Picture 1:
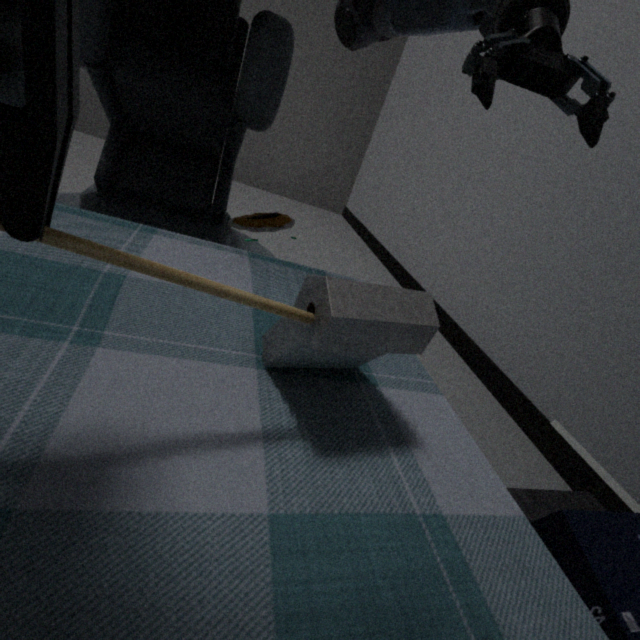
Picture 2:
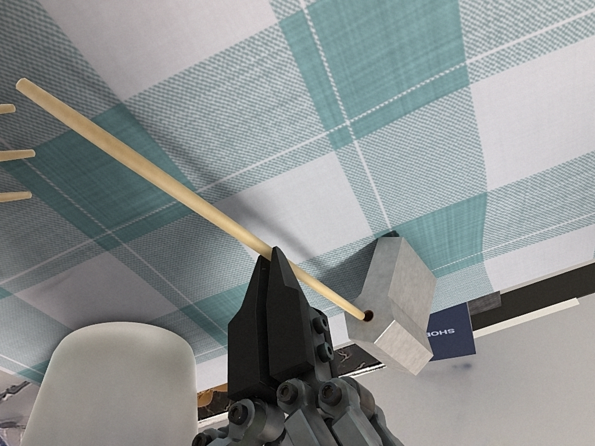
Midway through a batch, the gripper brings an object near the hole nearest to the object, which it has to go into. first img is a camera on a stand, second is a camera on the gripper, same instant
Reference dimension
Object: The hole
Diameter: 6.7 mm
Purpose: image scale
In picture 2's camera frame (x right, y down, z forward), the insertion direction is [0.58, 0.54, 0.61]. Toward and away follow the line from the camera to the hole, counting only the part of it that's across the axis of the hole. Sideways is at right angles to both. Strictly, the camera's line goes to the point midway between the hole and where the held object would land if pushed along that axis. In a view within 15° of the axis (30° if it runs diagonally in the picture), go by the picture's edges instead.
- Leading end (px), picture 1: (311, 319)
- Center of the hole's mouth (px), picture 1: (310, 311)
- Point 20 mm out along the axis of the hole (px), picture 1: (267, 306)
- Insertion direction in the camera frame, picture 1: [0.86, 0.07, 0.50]
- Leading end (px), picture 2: (361, 316)
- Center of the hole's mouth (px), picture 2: (367, 316)
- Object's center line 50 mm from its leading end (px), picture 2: (324, 290)
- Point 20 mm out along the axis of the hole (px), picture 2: (351, 301)
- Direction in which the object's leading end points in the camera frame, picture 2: [0.50, 0.44, 0.75]
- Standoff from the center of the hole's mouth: 0.4 mm
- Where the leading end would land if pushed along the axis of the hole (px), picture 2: (361, 316)
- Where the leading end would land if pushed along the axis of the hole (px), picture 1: (312, 319)
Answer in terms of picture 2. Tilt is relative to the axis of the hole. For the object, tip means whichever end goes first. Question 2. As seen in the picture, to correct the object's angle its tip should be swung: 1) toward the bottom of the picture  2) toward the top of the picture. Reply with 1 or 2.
1
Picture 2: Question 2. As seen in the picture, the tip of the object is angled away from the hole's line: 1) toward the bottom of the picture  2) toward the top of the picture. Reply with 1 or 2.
2
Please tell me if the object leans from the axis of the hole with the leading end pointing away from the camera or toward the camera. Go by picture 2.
Away
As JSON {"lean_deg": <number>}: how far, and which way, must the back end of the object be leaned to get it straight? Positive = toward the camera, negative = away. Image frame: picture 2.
{"lean_deg": -11}
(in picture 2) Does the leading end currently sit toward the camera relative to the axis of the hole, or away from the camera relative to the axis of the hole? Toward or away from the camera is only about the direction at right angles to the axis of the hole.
Away
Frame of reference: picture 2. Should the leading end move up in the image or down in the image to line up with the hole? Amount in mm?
Up, 2.5 mm
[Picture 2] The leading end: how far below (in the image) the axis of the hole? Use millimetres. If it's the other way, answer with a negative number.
2.5
